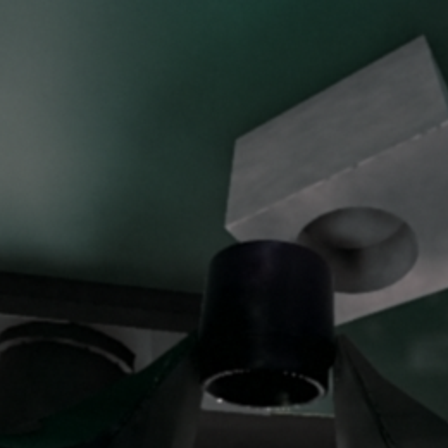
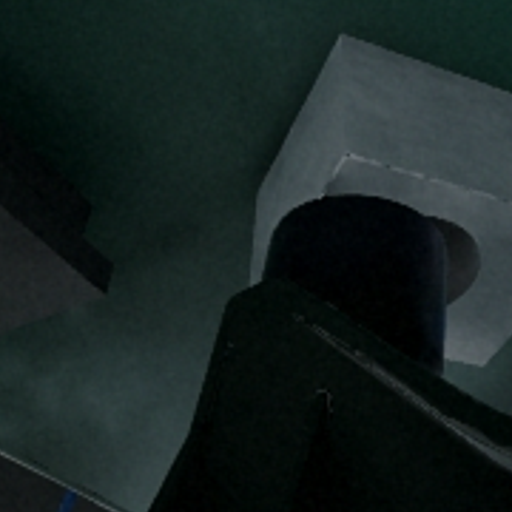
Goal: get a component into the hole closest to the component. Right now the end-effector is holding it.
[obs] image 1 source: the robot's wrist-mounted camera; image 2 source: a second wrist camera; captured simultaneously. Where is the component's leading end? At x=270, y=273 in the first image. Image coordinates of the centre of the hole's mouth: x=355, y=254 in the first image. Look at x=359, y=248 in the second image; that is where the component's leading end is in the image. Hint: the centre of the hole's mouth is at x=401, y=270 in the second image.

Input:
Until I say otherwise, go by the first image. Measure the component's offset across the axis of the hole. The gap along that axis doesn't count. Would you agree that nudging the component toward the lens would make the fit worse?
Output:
Yes

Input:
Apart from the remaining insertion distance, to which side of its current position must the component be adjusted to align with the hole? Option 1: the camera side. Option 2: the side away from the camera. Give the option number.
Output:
2

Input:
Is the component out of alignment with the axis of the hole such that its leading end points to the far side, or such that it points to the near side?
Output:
near side

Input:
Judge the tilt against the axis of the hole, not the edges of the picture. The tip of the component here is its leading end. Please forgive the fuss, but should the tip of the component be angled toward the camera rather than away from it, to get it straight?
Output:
No

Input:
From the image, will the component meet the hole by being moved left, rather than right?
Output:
No

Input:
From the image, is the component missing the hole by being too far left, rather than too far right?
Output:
Yes
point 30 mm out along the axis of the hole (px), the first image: x=362, y=332
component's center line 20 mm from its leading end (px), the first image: x=268, y=335
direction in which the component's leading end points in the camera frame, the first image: [0.03, -0.87, 0.50]
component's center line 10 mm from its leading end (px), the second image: x=353, y=290
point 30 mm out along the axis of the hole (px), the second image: x=412, y=383
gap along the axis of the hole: 12.5 mm
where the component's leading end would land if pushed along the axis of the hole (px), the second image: x=357, y=204
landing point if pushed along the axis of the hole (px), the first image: x=272, y=243

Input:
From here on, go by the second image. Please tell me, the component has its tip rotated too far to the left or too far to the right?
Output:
Too far to the right.
